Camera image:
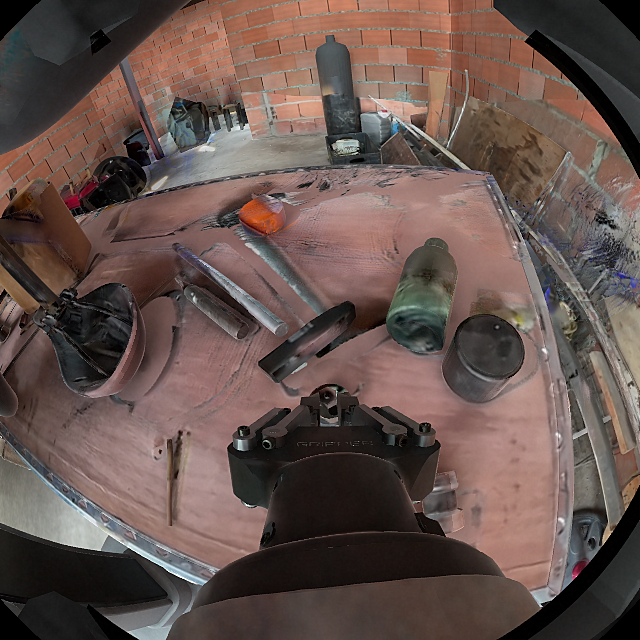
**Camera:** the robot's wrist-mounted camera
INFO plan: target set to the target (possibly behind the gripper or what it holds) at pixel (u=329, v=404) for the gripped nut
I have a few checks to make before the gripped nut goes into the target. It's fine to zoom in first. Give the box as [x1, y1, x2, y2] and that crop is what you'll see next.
[270, 350, 370, 450]
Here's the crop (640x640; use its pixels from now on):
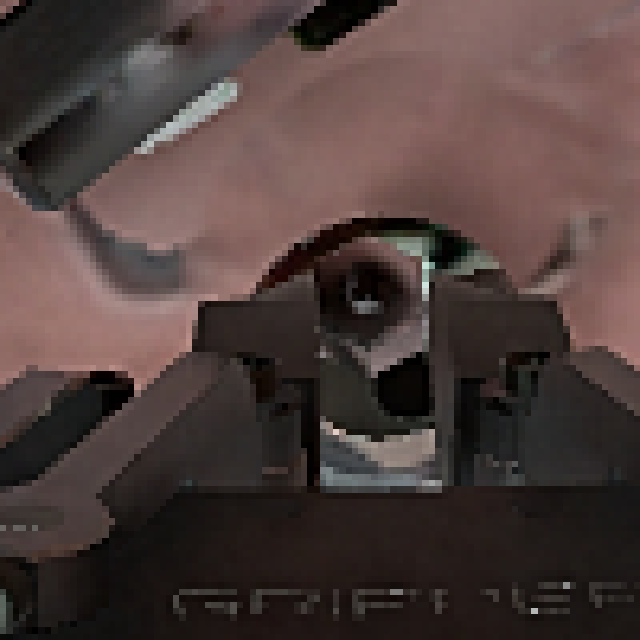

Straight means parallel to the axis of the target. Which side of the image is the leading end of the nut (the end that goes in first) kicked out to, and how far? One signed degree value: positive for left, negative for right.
8°

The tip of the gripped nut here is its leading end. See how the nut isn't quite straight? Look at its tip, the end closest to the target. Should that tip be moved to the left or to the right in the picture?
Right

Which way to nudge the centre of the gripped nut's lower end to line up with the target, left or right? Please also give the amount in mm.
right, 0.9 mm

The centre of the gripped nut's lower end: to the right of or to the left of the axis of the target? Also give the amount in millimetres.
left, 0.9 mm

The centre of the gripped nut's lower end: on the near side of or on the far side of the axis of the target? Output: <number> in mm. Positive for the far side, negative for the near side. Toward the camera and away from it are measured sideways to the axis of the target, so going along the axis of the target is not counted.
2.1

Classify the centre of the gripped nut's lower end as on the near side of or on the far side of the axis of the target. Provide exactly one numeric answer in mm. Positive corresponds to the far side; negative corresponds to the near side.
2.1

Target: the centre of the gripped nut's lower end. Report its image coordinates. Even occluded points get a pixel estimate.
(366, 323)

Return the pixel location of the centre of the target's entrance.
(381, 345)

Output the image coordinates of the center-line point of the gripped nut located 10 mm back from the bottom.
(368, 288)

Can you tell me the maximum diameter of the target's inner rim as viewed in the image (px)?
200 px

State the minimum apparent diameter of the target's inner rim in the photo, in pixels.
184 px

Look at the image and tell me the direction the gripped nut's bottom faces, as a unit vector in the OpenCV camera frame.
[0.00, 0.66, 0.75]

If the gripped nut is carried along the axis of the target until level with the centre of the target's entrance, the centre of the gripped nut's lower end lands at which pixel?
(369, 332)

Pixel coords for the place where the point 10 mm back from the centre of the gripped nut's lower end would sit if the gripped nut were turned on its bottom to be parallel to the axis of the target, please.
(358, 294)
